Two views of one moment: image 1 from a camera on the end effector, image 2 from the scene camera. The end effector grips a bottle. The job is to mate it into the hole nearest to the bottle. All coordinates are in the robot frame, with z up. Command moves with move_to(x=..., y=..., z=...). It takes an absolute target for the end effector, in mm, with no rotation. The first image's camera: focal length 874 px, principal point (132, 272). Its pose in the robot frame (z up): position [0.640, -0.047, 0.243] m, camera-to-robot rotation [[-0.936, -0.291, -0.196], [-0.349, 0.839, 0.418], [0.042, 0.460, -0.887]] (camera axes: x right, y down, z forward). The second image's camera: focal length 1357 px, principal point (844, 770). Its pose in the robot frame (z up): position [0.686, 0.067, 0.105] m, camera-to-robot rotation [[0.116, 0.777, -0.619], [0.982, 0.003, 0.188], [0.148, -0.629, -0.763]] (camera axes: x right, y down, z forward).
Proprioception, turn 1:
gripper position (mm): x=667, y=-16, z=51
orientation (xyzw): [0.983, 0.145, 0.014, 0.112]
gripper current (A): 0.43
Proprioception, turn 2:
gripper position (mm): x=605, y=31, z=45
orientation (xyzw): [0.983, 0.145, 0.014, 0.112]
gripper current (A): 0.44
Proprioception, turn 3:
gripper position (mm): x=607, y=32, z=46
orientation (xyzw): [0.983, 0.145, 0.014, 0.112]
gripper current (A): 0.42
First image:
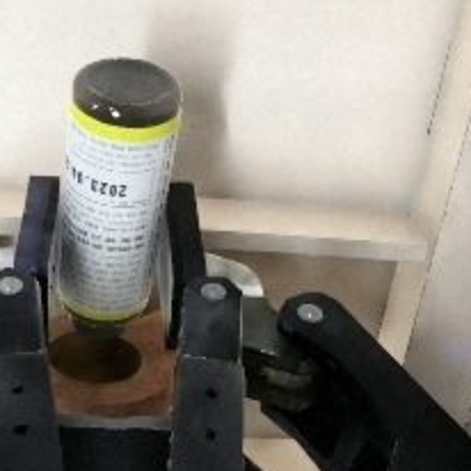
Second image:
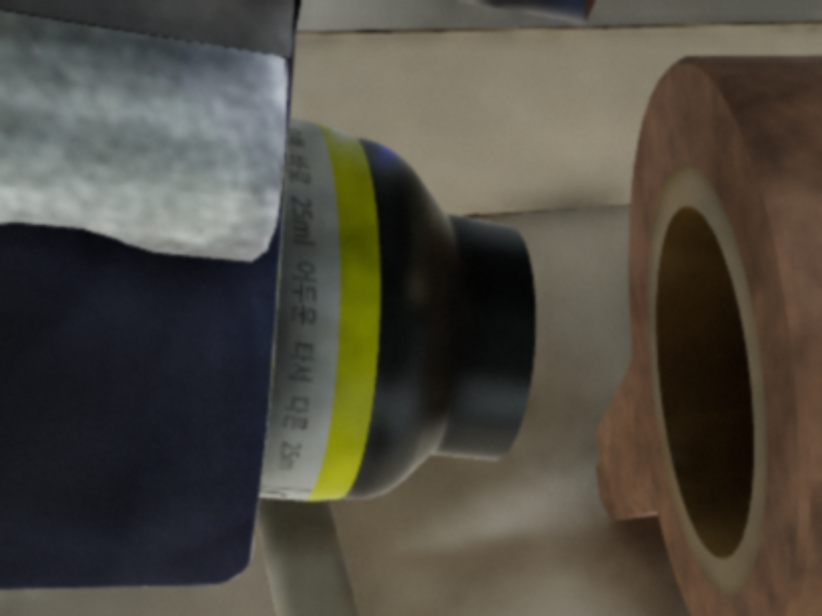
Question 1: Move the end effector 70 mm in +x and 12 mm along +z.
move_to(x=677, y=32, z=58)
